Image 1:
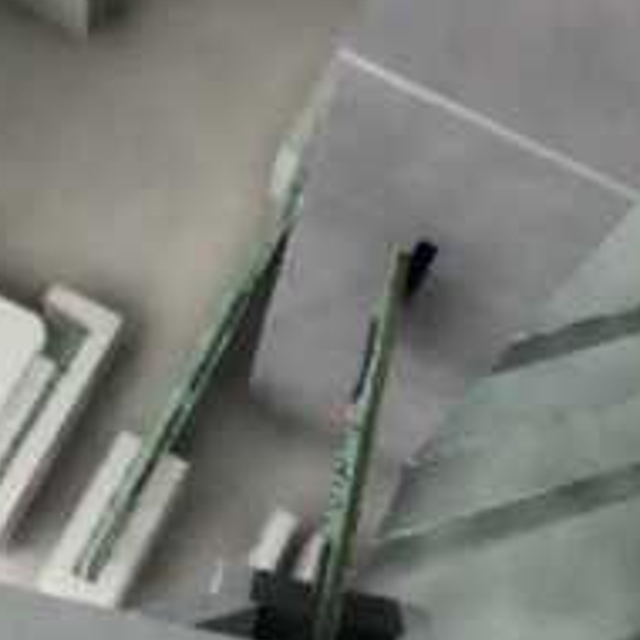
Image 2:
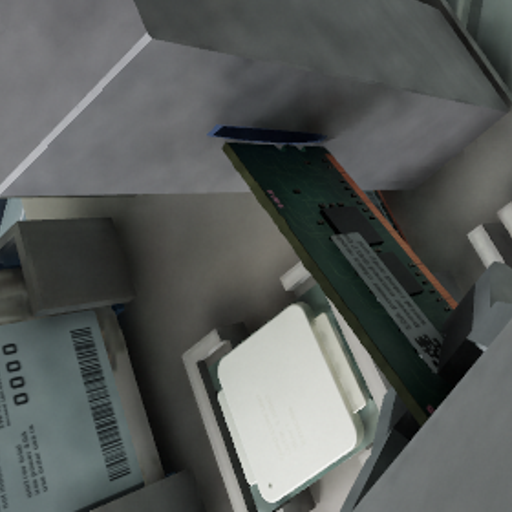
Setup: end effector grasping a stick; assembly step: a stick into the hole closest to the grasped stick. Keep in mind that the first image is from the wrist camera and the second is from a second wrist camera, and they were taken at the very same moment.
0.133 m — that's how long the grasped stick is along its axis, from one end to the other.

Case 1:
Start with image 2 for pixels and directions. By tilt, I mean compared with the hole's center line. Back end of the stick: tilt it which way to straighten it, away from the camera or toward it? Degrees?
Away from the camera, 8°
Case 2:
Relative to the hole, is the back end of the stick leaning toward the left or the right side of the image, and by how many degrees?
Toward the right side, 10 degrees
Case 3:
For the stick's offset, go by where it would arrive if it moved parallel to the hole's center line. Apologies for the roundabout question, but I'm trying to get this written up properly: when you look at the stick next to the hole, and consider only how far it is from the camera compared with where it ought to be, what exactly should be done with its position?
Move it closer to the camera
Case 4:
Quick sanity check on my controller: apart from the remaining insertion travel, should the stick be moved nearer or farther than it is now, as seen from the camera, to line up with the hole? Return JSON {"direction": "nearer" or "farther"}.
{"direction": "nearer"}
